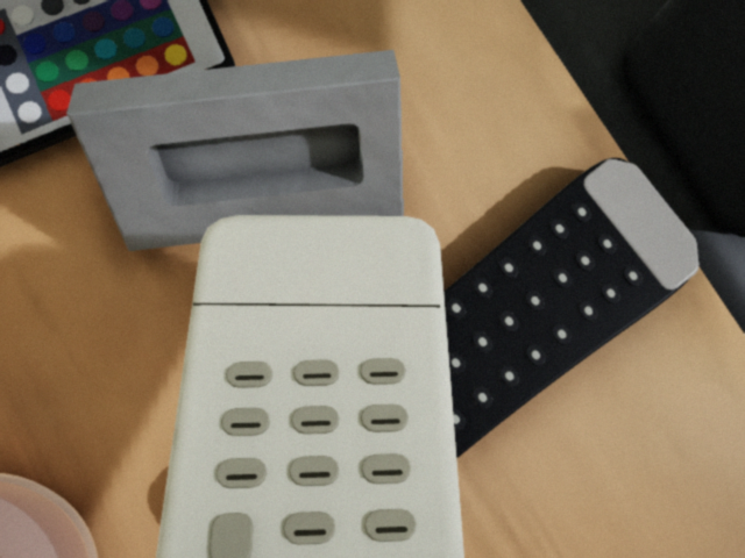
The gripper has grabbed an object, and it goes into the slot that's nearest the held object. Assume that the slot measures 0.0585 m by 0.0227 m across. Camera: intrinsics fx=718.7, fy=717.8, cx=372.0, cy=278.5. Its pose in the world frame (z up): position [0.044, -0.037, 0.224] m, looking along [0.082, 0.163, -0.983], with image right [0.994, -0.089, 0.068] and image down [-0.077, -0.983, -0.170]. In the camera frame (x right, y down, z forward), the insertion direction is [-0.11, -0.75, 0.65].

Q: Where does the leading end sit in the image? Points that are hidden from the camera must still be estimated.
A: x=322, y=236
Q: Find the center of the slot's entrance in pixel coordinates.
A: x=259, y=166
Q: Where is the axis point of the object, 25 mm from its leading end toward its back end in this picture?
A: x=320, y=322
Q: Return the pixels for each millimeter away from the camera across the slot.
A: 2.8
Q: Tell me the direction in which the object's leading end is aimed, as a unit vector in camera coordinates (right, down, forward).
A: [-0.02, -0.83, 0.56]
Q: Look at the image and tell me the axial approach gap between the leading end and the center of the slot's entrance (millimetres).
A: 32.5 mm
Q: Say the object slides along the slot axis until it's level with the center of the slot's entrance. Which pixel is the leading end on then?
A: x=314, y=154
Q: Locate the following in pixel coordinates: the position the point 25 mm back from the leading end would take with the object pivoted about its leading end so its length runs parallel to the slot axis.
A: x=329, y=313
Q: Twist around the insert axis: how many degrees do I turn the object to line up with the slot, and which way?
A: 3.7°, counterclockwise
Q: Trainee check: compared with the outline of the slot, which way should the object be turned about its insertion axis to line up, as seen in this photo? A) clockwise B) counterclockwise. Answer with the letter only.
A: B
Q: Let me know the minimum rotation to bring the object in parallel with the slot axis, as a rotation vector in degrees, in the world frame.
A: [-7, 3, 4]
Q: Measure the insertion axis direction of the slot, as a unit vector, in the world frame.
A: [0.00, 0.85, -0.52]
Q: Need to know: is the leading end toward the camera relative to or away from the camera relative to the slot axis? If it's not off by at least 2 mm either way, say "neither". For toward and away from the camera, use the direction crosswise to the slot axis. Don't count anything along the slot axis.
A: Toward
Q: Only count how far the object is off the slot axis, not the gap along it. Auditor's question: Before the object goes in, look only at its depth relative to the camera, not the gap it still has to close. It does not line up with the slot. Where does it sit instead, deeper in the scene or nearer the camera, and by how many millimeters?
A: Nearer the camera, 3.7 mm
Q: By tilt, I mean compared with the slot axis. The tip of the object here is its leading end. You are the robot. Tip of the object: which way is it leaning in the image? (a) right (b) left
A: a
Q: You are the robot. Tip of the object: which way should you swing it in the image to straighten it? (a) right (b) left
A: b
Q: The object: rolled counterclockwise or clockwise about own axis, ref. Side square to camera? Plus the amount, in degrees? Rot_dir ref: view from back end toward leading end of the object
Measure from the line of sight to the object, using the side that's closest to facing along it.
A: Counterclockwise, 2.9 deg
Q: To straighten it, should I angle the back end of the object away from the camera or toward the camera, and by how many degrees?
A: Toward the camera, 7.6 degrees
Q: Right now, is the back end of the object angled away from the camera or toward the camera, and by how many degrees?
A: Away from the camera, 7.6 degrees
